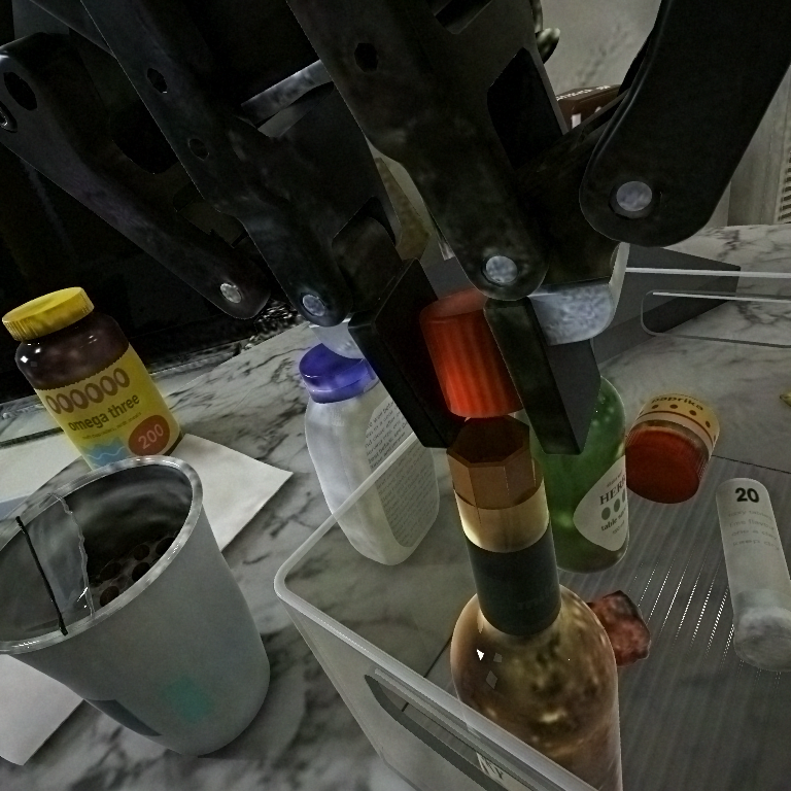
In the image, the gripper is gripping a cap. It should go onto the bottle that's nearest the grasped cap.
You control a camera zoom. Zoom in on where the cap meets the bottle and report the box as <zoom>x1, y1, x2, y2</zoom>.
<zoom>350, 210, 610, 470</zoom>
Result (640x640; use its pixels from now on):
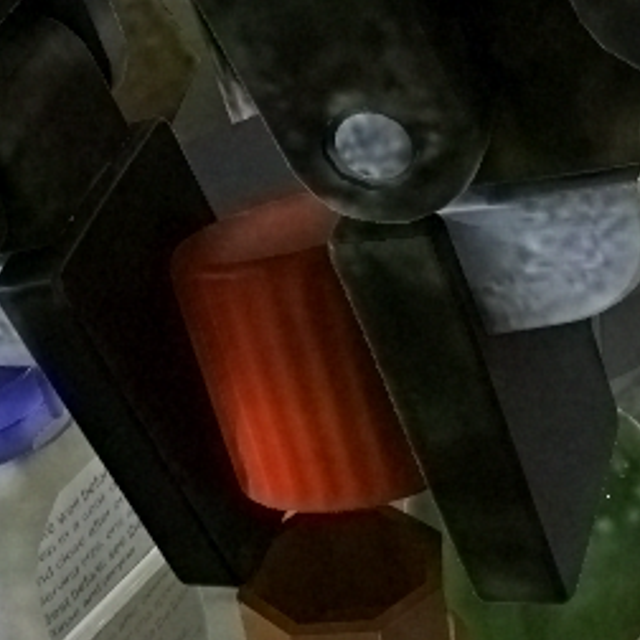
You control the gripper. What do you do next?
Tilt the cap's tail end 4 degrees right and 13 degrees closer to the camera, pivoting on its lower end. Shift the cap 4.0 mm left and 2.8 mm closer to the camera. Then slide it straight on.
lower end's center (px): (367, 452)
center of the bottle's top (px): (340, 564)
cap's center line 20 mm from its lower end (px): (310, 227)
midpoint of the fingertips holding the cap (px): (396, 511)
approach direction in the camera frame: [0.24, 0.81, 0.53]
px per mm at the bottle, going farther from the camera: 7.2
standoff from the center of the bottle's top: 9.3 mm
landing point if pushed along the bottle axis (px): (381, 538)
